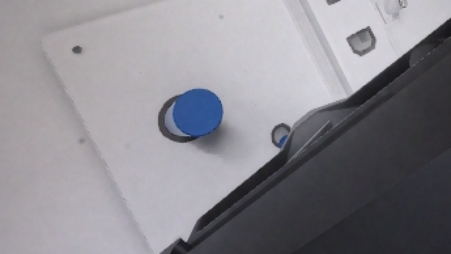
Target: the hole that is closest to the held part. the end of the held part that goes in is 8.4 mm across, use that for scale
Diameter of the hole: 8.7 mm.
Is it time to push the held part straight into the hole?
No. Tilt the held part's back end 12° toward the bottom of the picture and 9° toward the viewer, pivoting on its leading end. Move the held part 4 mm toward the top of the picture. Then guide it straight in.
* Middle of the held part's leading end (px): (285, 144)
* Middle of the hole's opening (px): (282, 135)
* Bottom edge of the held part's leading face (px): (286, 152)
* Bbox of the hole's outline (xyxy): [274, 127, 289, 144]
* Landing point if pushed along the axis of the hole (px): (281, 144)
